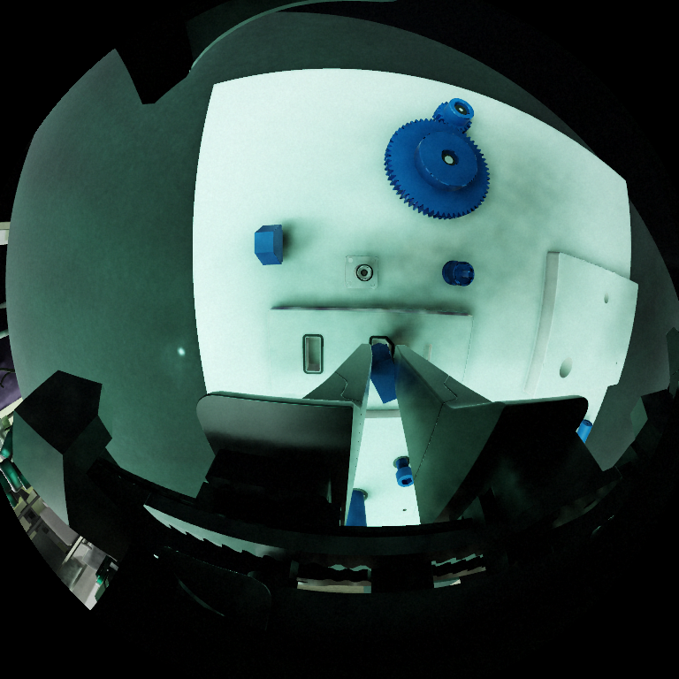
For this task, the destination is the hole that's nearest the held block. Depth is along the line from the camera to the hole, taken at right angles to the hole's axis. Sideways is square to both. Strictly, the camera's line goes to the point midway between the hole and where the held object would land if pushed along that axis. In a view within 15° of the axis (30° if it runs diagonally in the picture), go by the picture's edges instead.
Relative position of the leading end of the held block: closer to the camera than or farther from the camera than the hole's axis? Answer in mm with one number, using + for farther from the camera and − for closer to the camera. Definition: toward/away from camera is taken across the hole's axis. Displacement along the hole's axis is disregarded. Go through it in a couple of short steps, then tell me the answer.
Leading end at x=381, y=356, hole at x=381, y=355
Gap along the axis ≈ 2.9 mm
Pushed straight in, it lands at x=381, y=354
Its miss has a component of 0.8 px closer to the camera
Scale that way ≈ 1.68 px/mm
Offset = 0.8 / 1.68 = 0.5 mm
Final answer: -0.5
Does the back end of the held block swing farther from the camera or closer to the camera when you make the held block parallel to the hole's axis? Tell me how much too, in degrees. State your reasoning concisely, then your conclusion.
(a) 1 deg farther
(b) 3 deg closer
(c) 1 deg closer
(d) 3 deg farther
Leading end at x=381, y=356
20 mm back along its center line: x=385, y=375
If it were straight, that would be at x=388, y=371
The difference has a component of 2.3 px farther from the camera
At about 1.91 px/mm, that's 2.3 / 1.91 = 1.2 mm
Its back end leans asin(1.2 / 20) = 3° that way, so its leading end points closer to the camera
Final answer: b
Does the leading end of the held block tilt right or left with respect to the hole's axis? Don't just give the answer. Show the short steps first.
Leading end at x=381, y=356
20 mm back along its center line: x=385, y=375
If it were straight, that would be at x=388, y=371
The difference has a component of 4.4 px left
At about 2.14 px/mm, that's 4.4 / 2.14 = 2.1 mm
Its back end leans asin(2.1 / 20) = 6° that way, so its leading end points right
Final answer: right
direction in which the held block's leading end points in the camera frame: [0.06, -0.37, 0.93]
